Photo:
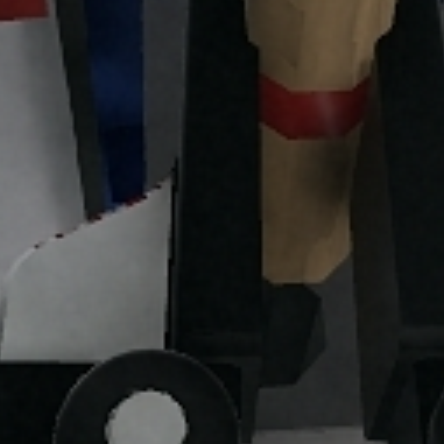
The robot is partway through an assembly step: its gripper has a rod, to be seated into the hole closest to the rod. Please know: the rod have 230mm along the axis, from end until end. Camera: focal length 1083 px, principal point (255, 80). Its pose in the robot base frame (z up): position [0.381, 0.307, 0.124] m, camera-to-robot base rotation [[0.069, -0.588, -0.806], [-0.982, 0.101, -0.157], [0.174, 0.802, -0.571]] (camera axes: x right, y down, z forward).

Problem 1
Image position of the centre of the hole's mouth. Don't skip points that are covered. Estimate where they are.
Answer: (260, 325)
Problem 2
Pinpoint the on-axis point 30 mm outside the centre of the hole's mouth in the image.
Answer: (284, 192)
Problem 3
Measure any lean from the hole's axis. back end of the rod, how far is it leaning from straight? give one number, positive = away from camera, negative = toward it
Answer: +8°
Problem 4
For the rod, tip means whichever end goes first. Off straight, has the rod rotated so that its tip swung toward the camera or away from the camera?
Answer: Toward the camera
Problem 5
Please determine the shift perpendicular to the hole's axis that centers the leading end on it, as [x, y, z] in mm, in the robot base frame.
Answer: [0.0, 2.9, 3.5]
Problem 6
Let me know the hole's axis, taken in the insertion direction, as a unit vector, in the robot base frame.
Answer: [-1.00, 0.00, 0.00]
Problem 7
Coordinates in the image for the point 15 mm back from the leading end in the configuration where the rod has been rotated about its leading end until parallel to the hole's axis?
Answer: (306, 165)
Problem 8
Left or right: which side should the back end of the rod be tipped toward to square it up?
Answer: Right
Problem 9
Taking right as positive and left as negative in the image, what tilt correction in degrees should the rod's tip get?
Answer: -3°
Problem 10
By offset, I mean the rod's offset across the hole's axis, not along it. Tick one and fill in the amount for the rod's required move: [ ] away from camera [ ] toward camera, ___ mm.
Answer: Toward camera, 4 mm
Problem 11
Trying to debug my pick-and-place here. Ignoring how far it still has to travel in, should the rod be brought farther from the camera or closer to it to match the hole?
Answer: Closer
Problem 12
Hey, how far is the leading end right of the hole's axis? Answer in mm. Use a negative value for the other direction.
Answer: 2
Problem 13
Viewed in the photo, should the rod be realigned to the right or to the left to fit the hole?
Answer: Left
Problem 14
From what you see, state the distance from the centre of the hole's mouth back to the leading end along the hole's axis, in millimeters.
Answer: 13
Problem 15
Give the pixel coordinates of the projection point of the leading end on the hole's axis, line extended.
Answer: (270, 272)
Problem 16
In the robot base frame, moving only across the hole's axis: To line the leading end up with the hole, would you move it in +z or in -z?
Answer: +z
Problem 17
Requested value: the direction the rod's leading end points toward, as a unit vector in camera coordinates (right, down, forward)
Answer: [-0.04, 0.70, 0.71]
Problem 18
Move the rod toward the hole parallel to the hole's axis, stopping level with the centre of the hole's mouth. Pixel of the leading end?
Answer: (280, 293)
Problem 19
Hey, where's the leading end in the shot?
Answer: (291, 239)
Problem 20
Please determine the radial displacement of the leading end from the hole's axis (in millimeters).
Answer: 5
